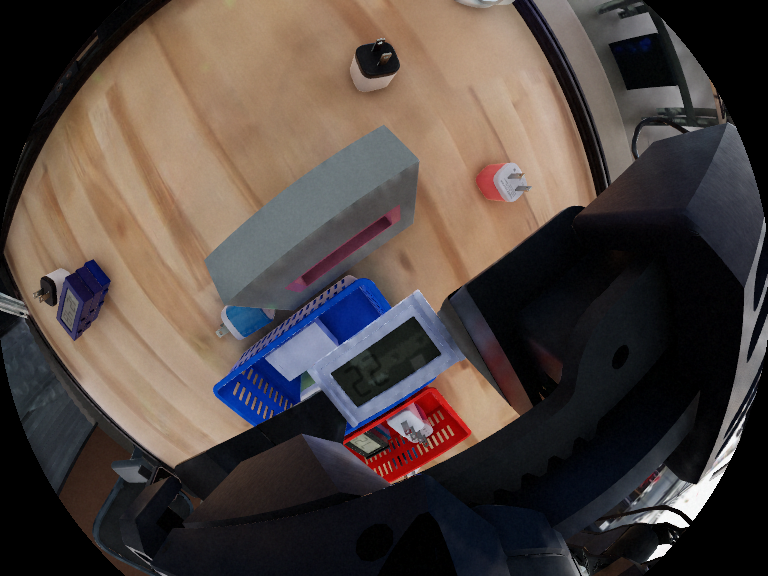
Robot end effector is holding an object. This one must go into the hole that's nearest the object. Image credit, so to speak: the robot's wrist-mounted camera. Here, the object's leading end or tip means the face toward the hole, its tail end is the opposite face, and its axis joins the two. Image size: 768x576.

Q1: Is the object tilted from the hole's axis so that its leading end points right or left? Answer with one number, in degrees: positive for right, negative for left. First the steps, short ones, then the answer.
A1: Leading end at (361, 330)
30 mm back along its center line: (403, 384)
If it were straight, that would be at (403, 387)
The difference has a component of 1.2 px right
At about 2.32 px/mm, that's 1.2 / 2.32 = 0.5 mm
Its tail end leans asin(0.5 / 30) = 1° that way, so its leading end points left
=> -1

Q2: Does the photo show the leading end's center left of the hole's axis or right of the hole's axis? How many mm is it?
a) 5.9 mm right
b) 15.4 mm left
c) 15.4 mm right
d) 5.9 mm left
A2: b

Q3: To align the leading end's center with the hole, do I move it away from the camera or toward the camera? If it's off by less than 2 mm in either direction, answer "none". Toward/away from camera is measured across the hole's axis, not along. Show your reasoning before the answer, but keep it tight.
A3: Leading end at (361, 330), hole at (345, 251)
Gap along the axis ≈ 42.6 mm
Pushed straight in, it lands at (308, 251)
Its miss has a component of 20.3 px toward the camera
Scale that way ≈ 0.69 px/mm
Offset = 20.3 / 0.69 = 29.4 mm
=> Away

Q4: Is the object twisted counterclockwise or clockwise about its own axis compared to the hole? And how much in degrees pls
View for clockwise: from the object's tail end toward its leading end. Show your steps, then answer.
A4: Across its leading end, its midline runs from (312, 365) to (418, 289)
Matched to the hole, that would run from (309, 367) to (417, 289)
So it's rolled about 7° counterclockwise
=> Counterclockwise, 7°

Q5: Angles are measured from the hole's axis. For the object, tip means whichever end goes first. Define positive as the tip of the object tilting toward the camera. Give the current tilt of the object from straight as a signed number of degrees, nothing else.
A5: 5

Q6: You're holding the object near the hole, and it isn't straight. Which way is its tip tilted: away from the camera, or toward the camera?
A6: toward
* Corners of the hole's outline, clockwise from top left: (294, 282), (390, 211), (392, 224), (306, 286)
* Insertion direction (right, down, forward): [-0.58, -0.80, 0.13]
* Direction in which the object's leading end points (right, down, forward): [-0.59, -0.81, 0.03]
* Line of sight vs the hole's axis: 72°
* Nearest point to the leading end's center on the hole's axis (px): (389, 313)
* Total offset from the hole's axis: 33.3 mm
